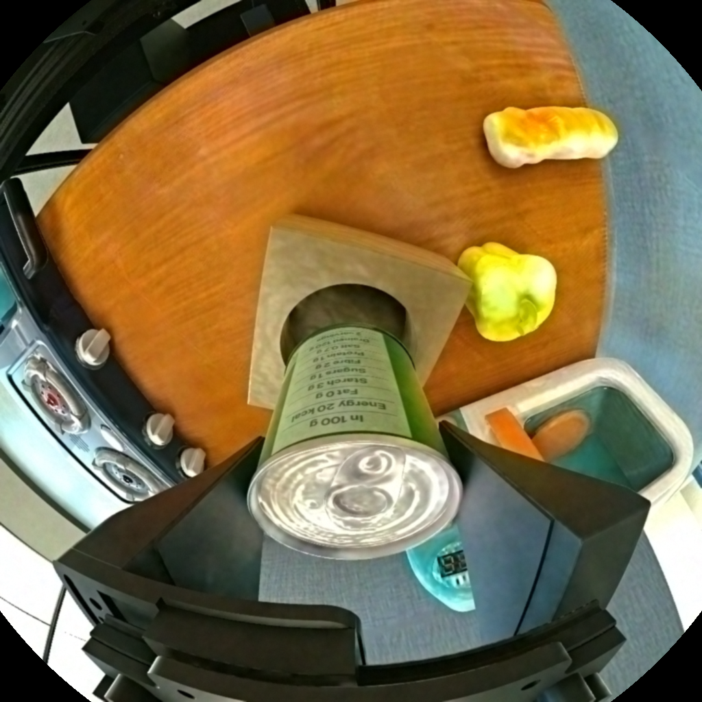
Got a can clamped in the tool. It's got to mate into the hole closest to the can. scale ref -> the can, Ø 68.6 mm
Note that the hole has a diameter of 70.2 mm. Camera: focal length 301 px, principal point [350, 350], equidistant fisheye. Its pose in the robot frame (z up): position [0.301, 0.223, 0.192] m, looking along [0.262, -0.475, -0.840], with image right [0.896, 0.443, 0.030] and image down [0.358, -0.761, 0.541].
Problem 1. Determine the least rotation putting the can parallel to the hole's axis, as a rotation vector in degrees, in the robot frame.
[6, 3, 0]
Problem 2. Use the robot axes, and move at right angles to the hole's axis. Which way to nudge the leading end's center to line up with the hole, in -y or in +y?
+y
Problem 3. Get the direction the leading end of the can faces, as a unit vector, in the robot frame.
[0.06, -0.10, -0.99]
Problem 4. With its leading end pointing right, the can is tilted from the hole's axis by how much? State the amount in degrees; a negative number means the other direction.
0
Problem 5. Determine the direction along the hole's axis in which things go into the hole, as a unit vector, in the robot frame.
[0.00, 0.00, -1.00]
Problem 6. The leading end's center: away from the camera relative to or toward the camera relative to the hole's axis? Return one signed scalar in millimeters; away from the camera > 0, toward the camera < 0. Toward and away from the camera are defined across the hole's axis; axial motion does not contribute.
17.0
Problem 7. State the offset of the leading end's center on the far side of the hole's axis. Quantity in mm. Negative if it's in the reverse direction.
17.0
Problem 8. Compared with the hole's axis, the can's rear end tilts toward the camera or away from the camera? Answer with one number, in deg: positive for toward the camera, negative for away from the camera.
7
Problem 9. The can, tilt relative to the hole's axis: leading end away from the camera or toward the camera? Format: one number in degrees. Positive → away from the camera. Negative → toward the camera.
7
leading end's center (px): [350, 383]
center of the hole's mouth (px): [349, 349]
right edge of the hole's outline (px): [417, 346]
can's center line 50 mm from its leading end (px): [353, 452]
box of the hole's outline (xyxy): [280, 283, 417, 401]
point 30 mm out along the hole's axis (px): [350, 387]
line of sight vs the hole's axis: 33°
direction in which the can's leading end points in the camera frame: [-0.02, -0.44, 0.90]
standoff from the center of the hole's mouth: 6.4 mm
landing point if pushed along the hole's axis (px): [349, 376]
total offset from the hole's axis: 17.0 mm
